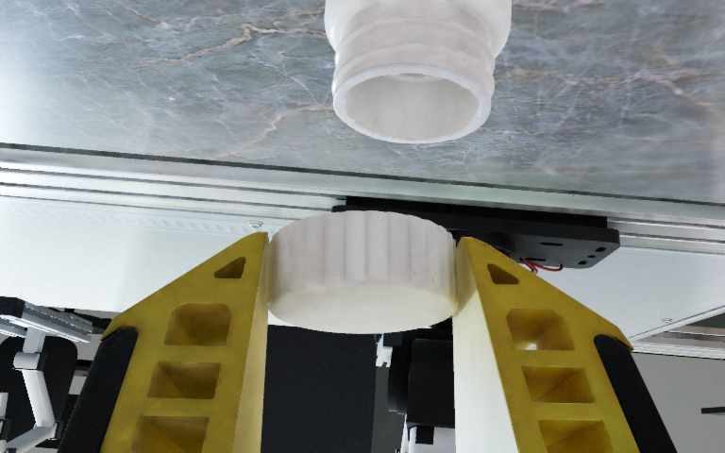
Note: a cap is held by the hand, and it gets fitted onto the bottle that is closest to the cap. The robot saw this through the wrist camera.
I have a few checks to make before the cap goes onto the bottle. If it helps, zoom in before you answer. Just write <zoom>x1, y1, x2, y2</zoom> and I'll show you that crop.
<zoom>180, 0, 600, 420</zoom>
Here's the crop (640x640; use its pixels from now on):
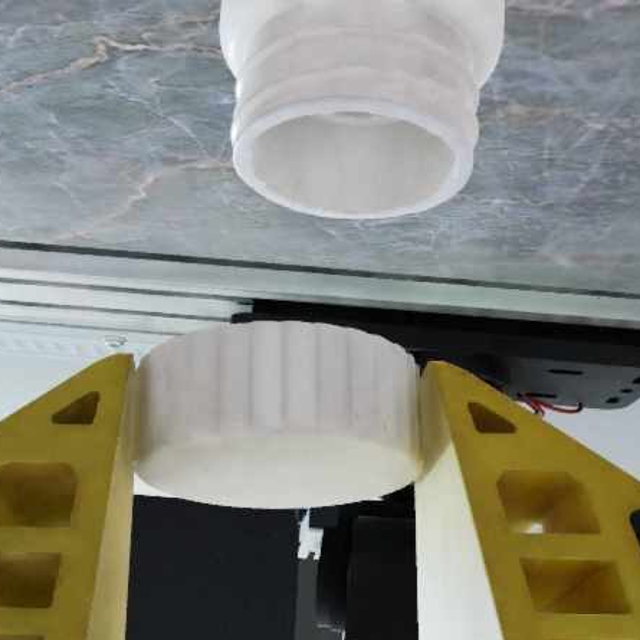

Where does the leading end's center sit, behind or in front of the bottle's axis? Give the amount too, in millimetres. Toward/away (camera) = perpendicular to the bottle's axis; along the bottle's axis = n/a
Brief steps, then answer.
Leading end at [277, 378], bottle at [351, 168]
Gap along the axis ≈ 30.7 mm
Pushed straight on, it lands at [293, 192]
Its miss has a component of 27.5 px away from the viewer
Scale that way ≈ 3.06 px/mm
Offset = 27.5 / 3.06 = 9.0 mm
Final answer: behind, 9.0 mm

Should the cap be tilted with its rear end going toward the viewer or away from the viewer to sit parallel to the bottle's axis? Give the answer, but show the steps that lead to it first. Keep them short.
If it were straight, the cap would be seen about 74° from end-on
It's seen about 69° from end-on
Its rear end leans 74 - 69 = 5° toward the viewer, so its leading end points away from the viewer
Final answer: away

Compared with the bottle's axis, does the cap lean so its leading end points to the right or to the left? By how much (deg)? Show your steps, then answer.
Leading end at [277, 378]
10 mm back along its center line: [278, 443]
If it were straight, that would be at [272, 444]
The difference has a component of 5.6 px to the right
At about 6.91 px/mm, that's 5.6 / 6.91 = 0.8 mm
Its rear end leans asin(0.8 / 10) = 5° that way, so its leading end points to the left
Final answer: left, 5°

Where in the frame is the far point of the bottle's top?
[344, 220]

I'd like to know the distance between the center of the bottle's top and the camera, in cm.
14.8 cm

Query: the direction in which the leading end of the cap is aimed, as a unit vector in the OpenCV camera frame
[0.00, -0.92, 0.39]
